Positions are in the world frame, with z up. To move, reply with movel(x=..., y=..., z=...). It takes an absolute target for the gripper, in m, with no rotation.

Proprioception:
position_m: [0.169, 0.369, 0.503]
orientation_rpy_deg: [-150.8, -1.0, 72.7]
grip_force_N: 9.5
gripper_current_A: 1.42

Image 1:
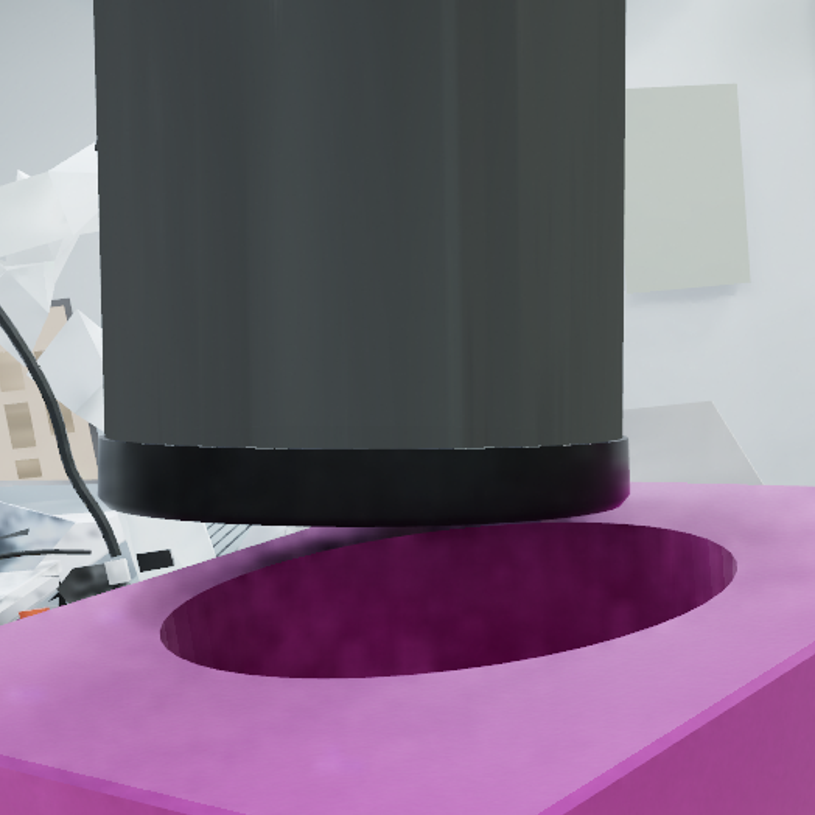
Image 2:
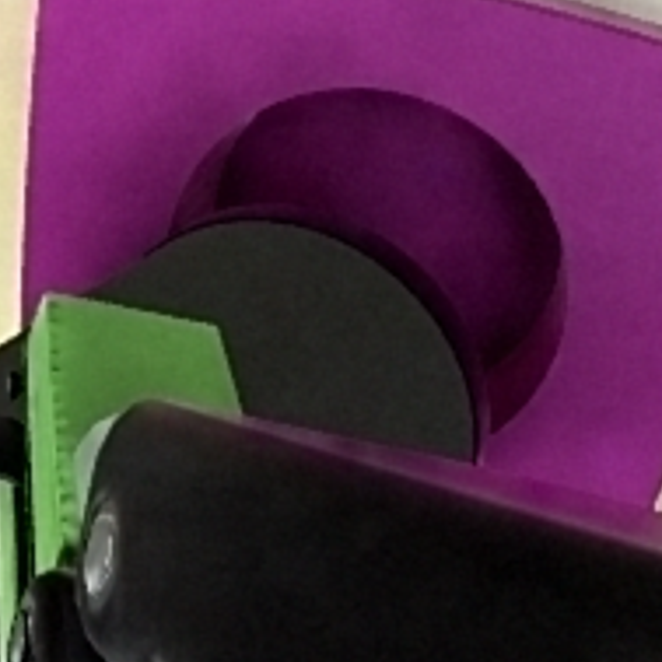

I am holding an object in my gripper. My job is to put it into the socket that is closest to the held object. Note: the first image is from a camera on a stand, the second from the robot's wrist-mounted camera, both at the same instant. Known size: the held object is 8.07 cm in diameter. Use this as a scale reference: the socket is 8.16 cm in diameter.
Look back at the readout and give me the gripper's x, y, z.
[0.169, 0.369, 0.503]
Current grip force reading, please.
9.5 N
